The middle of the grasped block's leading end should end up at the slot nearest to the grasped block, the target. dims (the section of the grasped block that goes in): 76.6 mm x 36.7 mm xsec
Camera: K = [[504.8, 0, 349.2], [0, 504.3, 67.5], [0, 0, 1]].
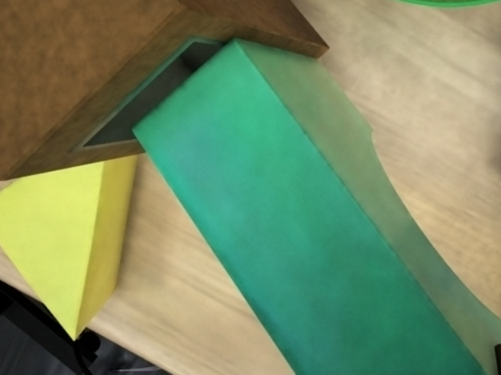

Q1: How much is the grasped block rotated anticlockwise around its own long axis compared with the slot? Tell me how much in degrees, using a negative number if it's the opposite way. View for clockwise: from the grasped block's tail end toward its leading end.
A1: -1

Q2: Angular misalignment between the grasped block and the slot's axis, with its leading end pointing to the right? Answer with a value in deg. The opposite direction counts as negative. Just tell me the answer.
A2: +1

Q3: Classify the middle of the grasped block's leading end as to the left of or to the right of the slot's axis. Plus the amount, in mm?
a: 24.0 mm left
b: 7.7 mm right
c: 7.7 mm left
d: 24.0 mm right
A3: b

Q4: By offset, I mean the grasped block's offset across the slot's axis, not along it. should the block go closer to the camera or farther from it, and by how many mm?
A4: closer to the camera, 7.2 mm

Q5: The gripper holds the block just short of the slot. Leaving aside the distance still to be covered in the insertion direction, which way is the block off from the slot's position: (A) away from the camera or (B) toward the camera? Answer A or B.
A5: A

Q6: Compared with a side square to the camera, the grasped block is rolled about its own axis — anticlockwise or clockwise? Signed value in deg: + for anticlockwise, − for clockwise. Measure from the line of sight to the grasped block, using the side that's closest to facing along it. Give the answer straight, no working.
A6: +19

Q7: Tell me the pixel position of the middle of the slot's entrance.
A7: (217, 93)

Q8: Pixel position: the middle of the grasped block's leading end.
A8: (243, 85)

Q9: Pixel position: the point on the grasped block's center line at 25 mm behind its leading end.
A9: (288, 146)

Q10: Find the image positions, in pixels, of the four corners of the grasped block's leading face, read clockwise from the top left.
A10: (128, 127), (232, 35), (317, 58), (249, 116)

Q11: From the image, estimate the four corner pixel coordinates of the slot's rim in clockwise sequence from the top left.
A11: (81, 147), (194, 40), (303, 59), (231, 124)

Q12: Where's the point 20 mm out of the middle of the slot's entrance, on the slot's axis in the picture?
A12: (256, 144)

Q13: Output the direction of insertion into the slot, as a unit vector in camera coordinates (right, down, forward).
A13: [-0.63, -0.76, 0.18]

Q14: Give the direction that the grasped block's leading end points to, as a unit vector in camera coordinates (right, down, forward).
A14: [-0.62, -0.77, 0.18]

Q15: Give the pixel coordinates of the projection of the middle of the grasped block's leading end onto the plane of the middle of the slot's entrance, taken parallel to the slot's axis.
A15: (241, 84)
